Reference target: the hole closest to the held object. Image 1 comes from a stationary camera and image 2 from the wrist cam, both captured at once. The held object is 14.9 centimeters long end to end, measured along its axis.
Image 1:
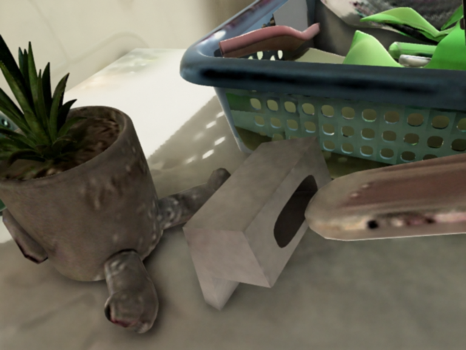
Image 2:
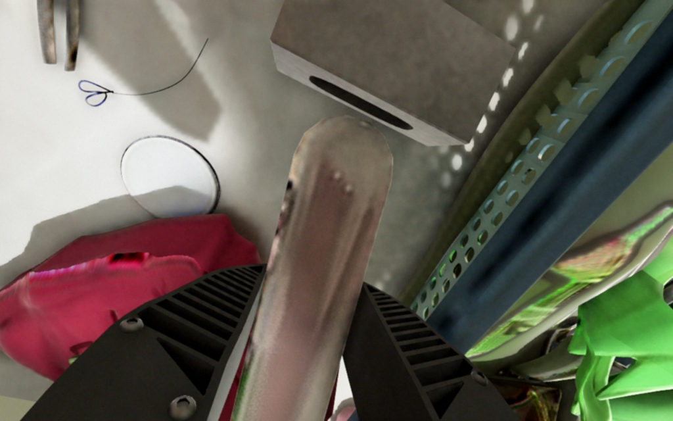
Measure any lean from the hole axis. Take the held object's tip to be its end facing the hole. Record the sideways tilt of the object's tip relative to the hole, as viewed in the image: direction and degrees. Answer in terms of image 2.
Left, 9°

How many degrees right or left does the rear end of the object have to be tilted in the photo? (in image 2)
9° left.
